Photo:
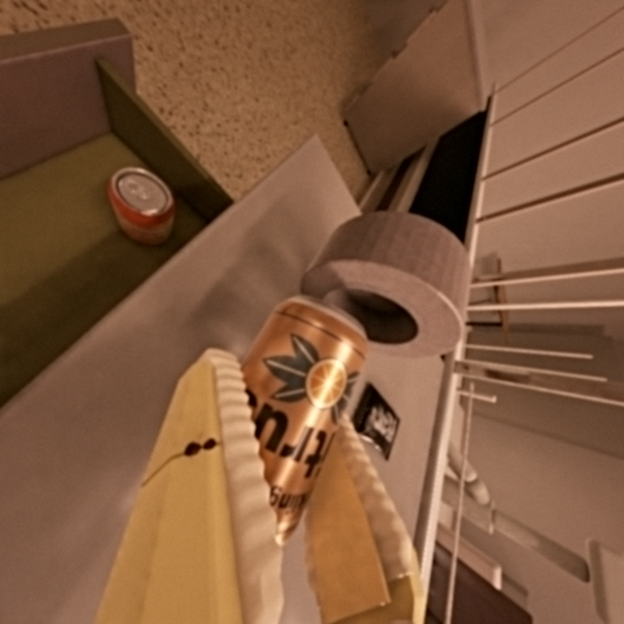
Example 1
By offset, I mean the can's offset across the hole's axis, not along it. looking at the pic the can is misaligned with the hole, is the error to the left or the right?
to the left

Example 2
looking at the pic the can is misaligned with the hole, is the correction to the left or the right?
to the right

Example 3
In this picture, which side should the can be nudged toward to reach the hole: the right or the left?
It should be nudged toward the right.

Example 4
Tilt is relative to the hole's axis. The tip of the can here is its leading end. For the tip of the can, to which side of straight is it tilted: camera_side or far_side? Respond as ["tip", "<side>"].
["tip", "camera_side"]

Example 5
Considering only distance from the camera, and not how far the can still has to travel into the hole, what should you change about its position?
Move it farther from the camera

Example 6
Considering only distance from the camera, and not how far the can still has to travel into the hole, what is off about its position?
It is too close to the camera

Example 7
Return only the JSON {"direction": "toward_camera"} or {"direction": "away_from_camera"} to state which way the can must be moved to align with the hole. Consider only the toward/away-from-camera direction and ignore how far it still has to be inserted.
{"direction": "away_from_camera"}
